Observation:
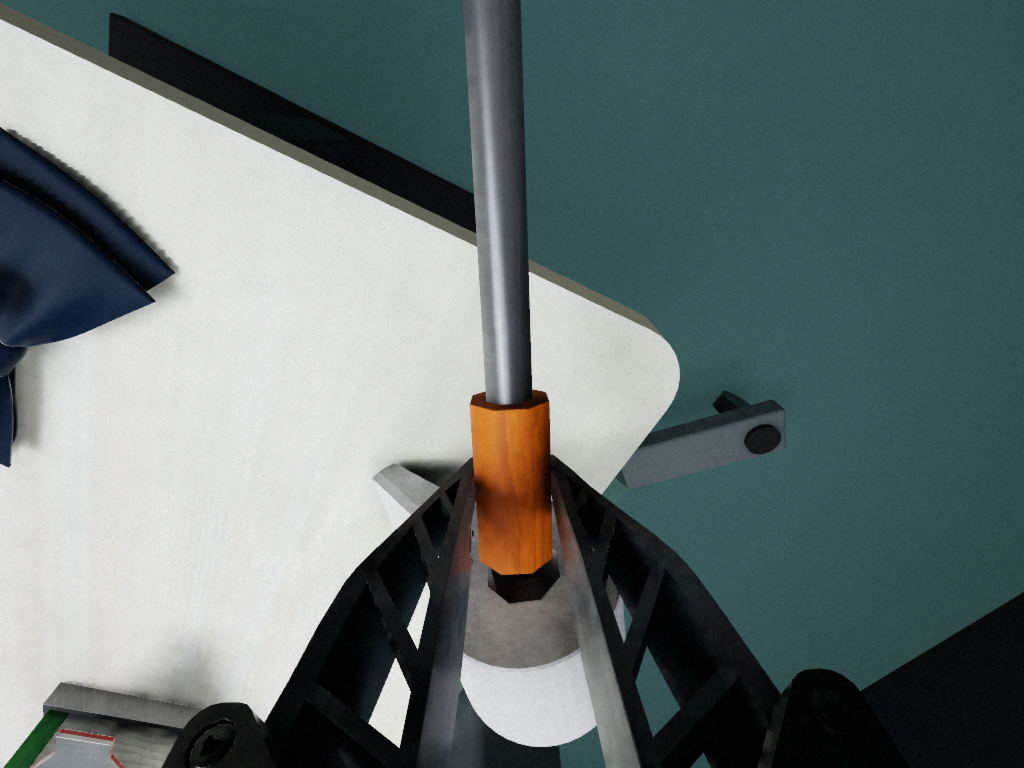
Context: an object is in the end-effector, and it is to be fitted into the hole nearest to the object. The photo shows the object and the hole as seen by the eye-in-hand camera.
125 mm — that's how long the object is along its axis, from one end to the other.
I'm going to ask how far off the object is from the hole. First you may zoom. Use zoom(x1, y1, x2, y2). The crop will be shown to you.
zoom(350, 238, 880, 768)
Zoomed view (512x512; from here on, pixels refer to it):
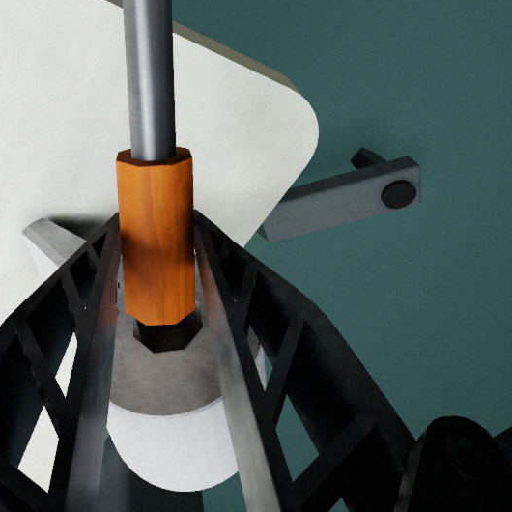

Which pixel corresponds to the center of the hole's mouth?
(167, 319)

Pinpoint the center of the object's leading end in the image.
(160, 302)

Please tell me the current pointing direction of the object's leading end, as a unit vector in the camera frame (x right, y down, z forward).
[0.04, 0.97, 0.25]

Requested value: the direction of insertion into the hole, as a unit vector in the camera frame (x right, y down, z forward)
[0.17, 0.85, 0.49]

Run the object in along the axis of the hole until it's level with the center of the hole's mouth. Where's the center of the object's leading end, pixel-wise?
(169, 340)

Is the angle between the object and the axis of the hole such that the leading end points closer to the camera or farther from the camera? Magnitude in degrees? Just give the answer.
closer, 14 degrees

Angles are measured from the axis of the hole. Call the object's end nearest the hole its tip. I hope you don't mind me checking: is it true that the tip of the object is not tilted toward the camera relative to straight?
No

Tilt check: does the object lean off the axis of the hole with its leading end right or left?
left

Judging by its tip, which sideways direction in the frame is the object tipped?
Left

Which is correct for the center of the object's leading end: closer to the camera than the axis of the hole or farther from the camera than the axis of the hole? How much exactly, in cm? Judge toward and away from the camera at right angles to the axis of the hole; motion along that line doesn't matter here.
closer, 0.65 cm

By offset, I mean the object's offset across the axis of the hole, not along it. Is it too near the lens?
Yes
